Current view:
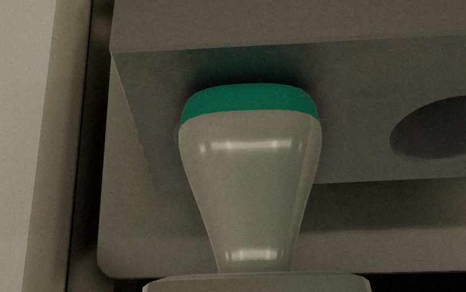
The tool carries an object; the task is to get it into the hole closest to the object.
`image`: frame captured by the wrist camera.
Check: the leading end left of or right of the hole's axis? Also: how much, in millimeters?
1.8 mm right
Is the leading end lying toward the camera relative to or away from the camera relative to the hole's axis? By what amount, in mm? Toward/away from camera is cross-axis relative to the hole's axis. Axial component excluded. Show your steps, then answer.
Leading end at (248, 105), hole at (242, 143)
Gap along the axis ≈ 0.3 mm
Pushed straight in, it lands at (248, 103)
Its miss has a component of 38.7 px toward the camera
Scale that way ≈ 2.73 px/mm
Offset = 38.7 / 2.73 = 14.2 mm
Final answer: 14.2 mm toward
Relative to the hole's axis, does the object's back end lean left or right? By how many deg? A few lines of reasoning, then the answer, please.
Leading end at (248, 105)
30 mm back along its center line: (253, 245)
If it were straight, that would be at (256, 241)
The difference has a component of 2.4 px left
At about 5.69 px/mm, that's 2.4 / 5.69 = 0.4 mm
Its back end leans asin(0.4 / 30) = 1° that way, so its leading end points right
Final answer: 1° left
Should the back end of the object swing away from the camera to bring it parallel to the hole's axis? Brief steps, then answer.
If it were straight, the object would be seen about 52° from end-on
It's seen about 56° from end-on
Its back end leans 56 - 52 = 4° away from the camera, so its leading end points toward the camera
Final answer: No
